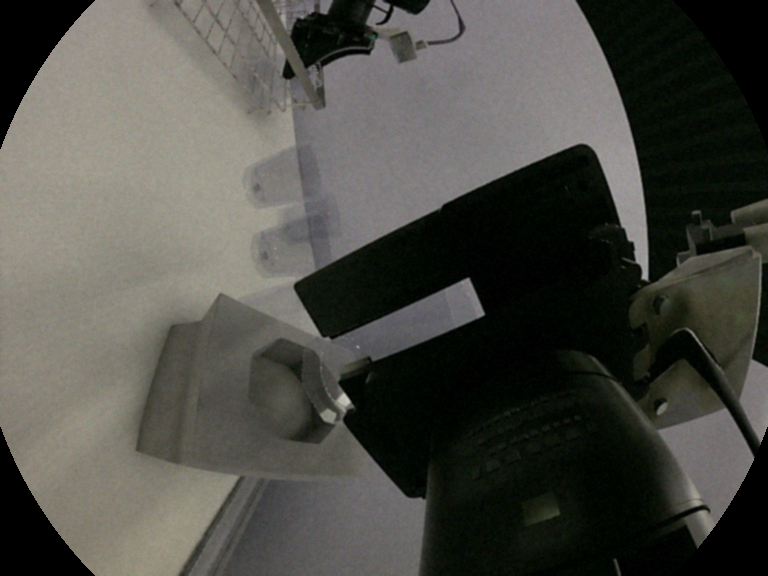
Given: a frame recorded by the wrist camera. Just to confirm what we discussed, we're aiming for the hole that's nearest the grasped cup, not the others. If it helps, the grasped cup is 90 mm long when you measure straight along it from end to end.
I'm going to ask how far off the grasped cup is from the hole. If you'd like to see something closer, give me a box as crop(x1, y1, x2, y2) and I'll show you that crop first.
crop(220, 280, 450, 510)
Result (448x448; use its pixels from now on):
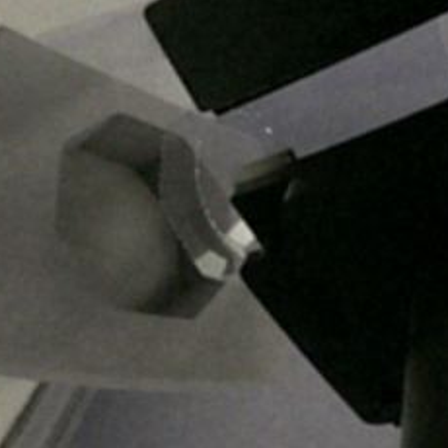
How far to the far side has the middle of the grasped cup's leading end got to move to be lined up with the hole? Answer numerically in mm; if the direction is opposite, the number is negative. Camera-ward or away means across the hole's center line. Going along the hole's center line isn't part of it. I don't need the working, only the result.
-13.7
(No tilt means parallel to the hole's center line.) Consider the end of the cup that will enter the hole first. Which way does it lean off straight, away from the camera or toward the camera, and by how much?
Toward the camera, 3°
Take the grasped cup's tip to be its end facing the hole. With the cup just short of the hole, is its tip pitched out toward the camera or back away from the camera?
Out toward the camera
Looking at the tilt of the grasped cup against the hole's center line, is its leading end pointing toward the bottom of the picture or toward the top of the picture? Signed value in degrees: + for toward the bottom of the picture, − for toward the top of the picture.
-10
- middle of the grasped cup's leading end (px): (229, 191)
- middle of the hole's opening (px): (152, 213)
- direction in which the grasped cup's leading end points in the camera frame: [-0.84, 0.38, 0.37]
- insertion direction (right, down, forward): [-0.74, 0.54, 0.40]
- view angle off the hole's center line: 40°
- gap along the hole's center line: 23.2 mm
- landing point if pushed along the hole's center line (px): (186, 214)
